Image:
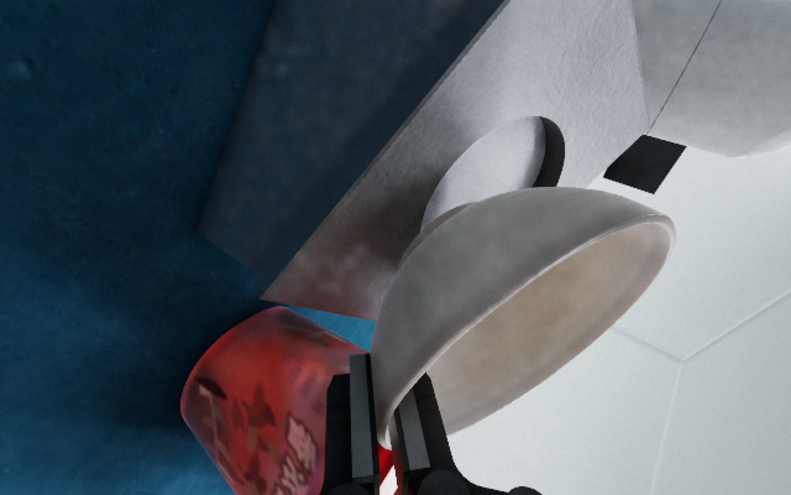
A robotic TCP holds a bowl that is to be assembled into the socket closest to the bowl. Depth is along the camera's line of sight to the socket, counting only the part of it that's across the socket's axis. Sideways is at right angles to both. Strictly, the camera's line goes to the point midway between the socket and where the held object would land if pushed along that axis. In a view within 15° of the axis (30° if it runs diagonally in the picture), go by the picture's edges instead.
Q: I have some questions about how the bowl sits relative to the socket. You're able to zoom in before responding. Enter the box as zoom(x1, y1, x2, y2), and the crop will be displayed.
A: zoom(220, 60, 640, 480)
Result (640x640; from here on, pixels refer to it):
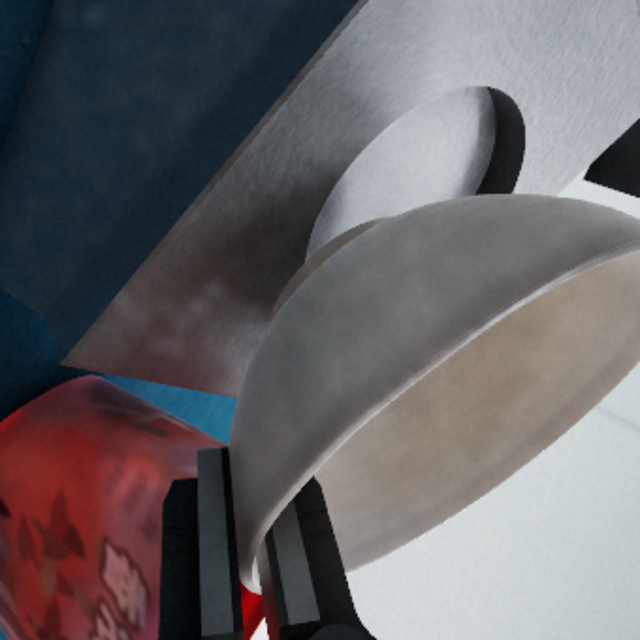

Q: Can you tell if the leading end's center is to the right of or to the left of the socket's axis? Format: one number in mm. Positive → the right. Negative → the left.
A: -30

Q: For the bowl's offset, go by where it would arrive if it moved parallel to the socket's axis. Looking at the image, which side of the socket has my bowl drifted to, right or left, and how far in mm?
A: Left, 30 mm
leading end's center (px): [351, 296]
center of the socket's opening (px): [419, 217]
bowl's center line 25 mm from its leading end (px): [403, 359]
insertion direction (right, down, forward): [-0.44, -0.65, 0.61]
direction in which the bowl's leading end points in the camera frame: [-0.45, -0.66, 0.61]
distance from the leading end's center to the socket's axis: 31 mm
